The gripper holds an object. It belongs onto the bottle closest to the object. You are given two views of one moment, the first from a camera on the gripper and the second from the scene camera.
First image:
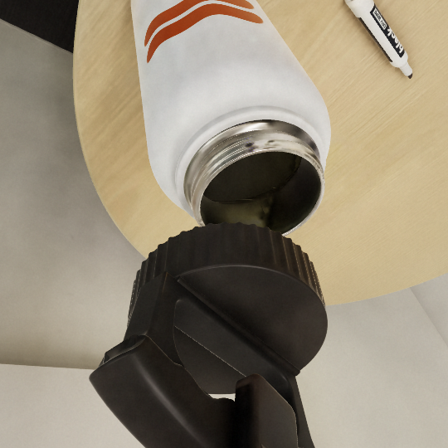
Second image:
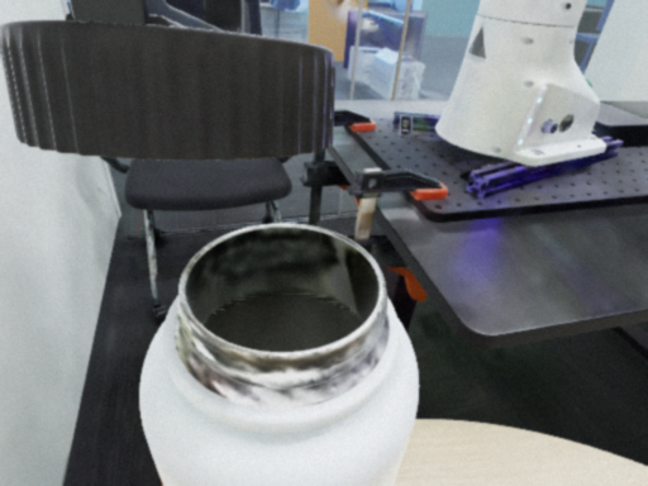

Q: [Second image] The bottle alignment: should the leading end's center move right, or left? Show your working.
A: Leading end at (192, 137), bottle at (284, 275)
Gap along the axis ≈ 36.3 mm
Pushed straight on, it lands at (207, 255)
Its miss has a component of 76.2 px left
Scale that way ≈ 3.52 px/mm
Offset = 76.2 / 3.52 = 21.6 mm
=> Right
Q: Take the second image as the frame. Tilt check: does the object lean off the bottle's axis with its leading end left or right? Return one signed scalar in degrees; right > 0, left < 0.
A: -2
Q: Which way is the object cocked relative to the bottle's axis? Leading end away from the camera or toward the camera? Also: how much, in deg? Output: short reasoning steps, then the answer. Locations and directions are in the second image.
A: If it were straight, the object would be seen about 70° from end-on
It's seen about 83° from end-on
Its back end leans 83 - 70 = 13° away from the camera, so its leading end points toward the camera
=> Toward, 13 degrees
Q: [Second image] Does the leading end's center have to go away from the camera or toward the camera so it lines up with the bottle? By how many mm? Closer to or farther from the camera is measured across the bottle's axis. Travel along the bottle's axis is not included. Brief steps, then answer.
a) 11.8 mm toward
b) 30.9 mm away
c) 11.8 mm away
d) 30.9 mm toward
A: The second image: leading end at (192, 137), bottle at (284, 275)
The first image: leading end at (226, 294), bottle at (262, 202)
Let g be the gap along the axis, d the offset away from the second image's camera, and s the offset to the right in the second image
s ≈ -21.6 mm
In the second image it looks 33.8 mm out along the axis: 0.77 g + 0.63 d + 0.08 s = 33.8
In the first image it looks 27.6 mm out along the axis: 0.73 g - 0.58 d - 0.36 s = 27.6
Solving: g = 36.5 mm, d = 11.8 mm
=> a
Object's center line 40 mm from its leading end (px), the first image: (231, 392)
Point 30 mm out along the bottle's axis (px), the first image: (282, 256)
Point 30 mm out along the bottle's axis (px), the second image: (285, 179)
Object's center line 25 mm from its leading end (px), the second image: (184, 21)
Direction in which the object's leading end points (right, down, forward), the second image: [-0.05, 0.93, 0.36]
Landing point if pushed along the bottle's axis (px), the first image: (210, 224)
